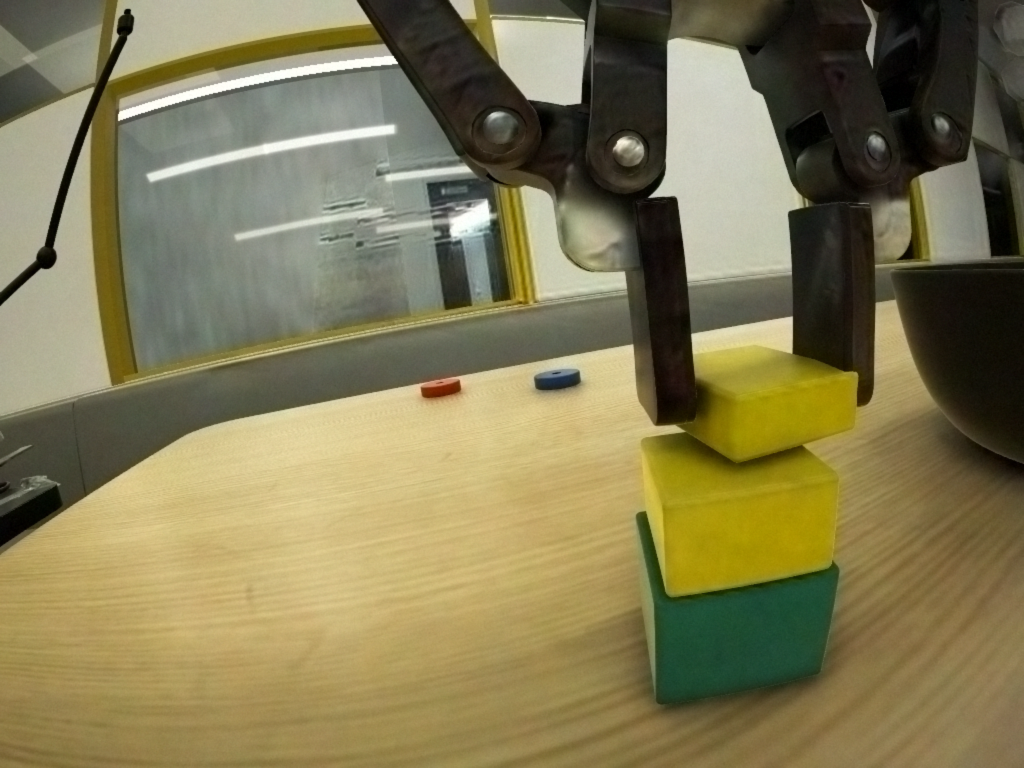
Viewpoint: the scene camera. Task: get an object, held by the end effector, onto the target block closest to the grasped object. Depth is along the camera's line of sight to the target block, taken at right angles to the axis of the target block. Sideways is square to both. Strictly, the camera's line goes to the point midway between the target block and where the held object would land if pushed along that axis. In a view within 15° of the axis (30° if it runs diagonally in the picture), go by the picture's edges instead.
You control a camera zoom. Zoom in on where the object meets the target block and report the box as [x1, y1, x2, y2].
[570, 260, 950, 640]
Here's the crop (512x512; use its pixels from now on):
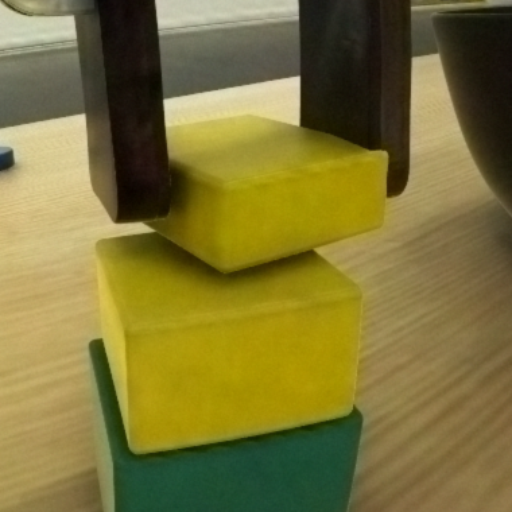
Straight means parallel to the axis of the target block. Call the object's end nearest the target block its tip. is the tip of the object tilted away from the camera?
yes
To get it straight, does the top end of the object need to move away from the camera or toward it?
Away
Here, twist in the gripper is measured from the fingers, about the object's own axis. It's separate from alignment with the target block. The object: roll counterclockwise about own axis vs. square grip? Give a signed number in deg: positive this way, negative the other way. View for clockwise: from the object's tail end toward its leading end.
+15
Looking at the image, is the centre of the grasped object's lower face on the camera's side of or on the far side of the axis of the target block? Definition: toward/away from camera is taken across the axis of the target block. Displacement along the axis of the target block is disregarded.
far side
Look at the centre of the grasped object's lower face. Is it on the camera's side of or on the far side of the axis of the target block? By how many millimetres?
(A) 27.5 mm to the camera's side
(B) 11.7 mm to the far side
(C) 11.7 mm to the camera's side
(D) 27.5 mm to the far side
B
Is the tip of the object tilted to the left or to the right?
The tip is tilted to the left.
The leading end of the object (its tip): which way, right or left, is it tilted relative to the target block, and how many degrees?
Left, 3°
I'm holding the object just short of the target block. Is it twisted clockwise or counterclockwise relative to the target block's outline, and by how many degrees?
Counterclockwise, 17 degrees.
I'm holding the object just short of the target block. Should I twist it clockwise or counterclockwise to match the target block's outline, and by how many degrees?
Clockwise, 17 degrees.
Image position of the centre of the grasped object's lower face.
(240, 217)
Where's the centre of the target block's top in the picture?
(213, 259)
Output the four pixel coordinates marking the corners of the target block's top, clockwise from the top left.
(92, 237), (270, 212), (368, 286), (124, 327)
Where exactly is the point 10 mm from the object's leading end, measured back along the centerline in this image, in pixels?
(241, 147)
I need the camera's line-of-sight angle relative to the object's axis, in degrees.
71
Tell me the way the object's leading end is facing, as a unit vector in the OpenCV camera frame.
[0.12, 0.97, 0.23]
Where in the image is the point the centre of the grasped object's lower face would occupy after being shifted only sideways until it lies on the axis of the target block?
(212, 245)
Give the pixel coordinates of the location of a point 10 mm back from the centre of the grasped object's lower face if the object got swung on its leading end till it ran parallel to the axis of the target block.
(236, 147)
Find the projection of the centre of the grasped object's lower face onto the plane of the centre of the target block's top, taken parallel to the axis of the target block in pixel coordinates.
(241, 230)
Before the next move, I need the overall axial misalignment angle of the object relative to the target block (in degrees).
4
